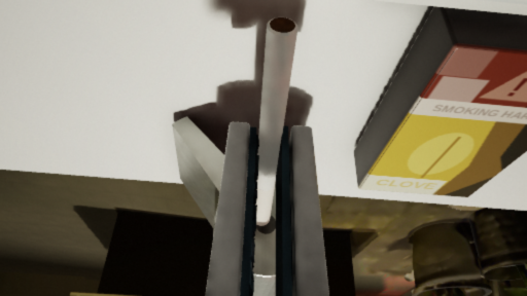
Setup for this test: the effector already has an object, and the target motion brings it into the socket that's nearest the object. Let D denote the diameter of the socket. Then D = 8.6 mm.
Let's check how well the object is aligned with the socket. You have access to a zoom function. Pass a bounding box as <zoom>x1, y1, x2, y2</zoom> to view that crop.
<zoom>200, 170, 310, 280</zoom>
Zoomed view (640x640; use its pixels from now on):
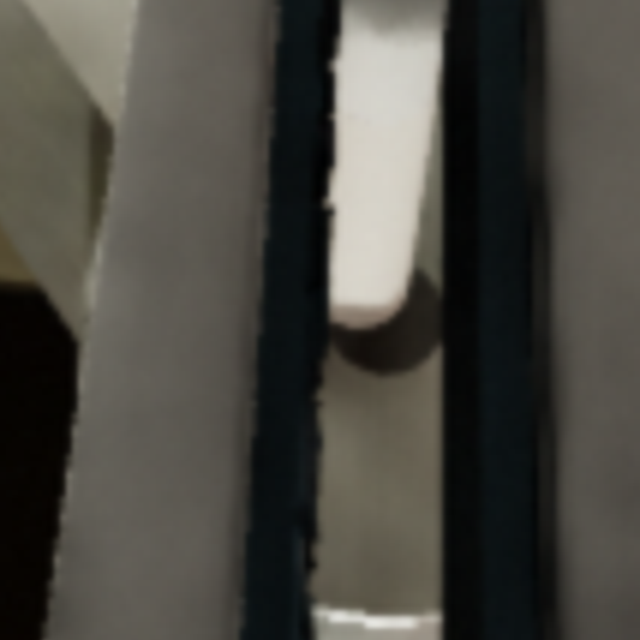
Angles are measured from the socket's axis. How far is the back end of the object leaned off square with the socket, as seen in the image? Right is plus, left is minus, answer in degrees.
-5°
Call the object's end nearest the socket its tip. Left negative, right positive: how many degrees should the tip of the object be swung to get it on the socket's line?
-5°
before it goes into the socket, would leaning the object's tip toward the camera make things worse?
yes
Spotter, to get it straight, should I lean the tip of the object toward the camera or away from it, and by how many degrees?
Away from the camera, 4°
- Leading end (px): (357, 285)
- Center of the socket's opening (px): (384, 315)
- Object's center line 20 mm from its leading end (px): (374, 131)
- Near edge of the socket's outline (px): (367, 372)
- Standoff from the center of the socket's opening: 3.5 mm
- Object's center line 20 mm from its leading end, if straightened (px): (393, 158)
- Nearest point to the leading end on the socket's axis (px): (390, 295)
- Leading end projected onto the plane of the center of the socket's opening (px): (352, 304)
